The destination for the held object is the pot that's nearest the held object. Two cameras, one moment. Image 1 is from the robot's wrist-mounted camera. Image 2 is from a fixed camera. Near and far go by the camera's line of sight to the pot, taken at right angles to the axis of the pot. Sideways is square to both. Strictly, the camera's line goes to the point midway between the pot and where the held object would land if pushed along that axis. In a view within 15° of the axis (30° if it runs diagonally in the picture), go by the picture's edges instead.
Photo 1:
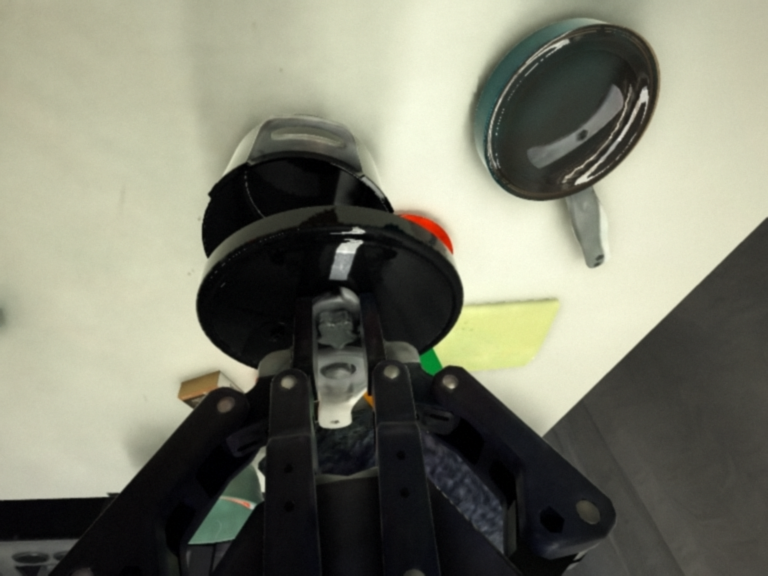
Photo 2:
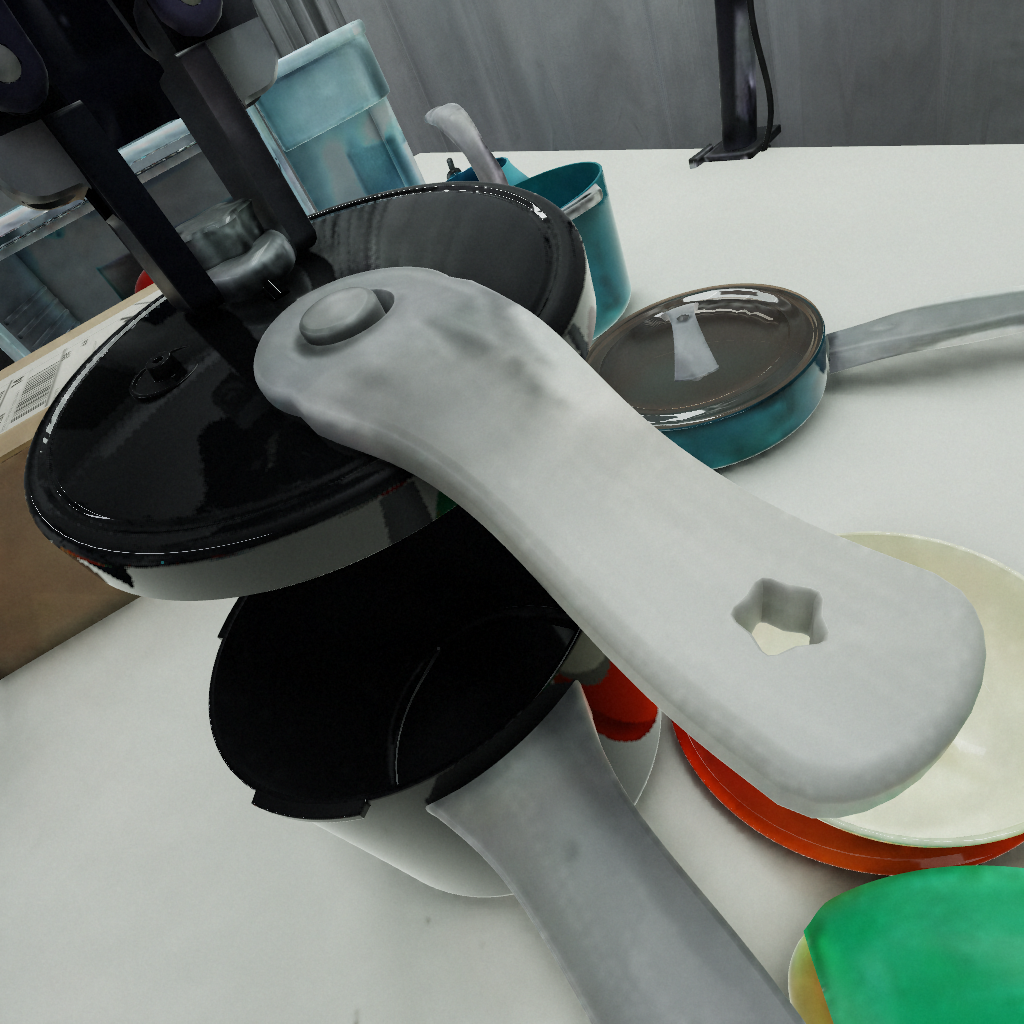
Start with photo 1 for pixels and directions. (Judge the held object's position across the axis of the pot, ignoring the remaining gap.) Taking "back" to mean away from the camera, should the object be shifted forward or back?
back
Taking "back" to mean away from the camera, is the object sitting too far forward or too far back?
too far forward
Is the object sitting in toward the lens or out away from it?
in
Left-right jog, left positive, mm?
18 mm
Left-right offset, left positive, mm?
-18 mm
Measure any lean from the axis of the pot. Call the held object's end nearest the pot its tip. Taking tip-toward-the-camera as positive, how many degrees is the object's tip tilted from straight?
9 degrees
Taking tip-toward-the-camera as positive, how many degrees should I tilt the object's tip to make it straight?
-9 degrees
